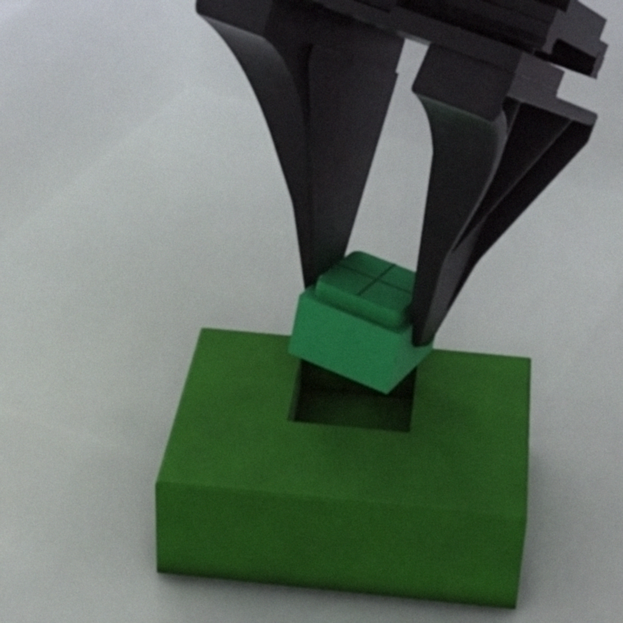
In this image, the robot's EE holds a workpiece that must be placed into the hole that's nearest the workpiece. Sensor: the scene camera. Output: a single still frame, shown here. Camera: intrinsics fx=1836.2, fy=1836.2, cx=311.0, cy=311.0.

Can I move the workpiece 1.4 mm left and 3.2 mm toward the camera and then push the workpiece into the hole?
No. Tilt the workpiece's back end 8 deg left and 5 deg toward the camera, pivoting on its bottom. Roll it 21 deg counterclockwise, as seen from its back end. Then make that move, and guide it straight in.
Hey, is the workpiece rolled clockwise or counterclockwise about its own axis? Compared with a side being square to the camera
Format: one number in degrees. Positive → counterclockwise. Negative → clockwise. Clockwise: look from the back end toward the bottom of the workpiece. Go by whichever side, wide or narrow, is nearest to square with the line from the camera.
-20
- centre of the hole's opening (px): (353, 390)
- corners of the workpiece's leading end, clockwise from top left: (287, 352), (336, 311), (432, 350), (387, 394)
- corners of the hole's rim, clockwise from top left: (301, 350), (417, 361), (409, 432), (286, 420)
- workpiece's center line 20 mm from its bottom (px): (374, 291)
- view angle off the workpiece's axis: 60 deg
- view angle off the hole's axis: 54 deg
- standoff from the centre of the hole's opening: 11.7 mm
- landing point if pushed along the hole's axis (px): (359, 384)
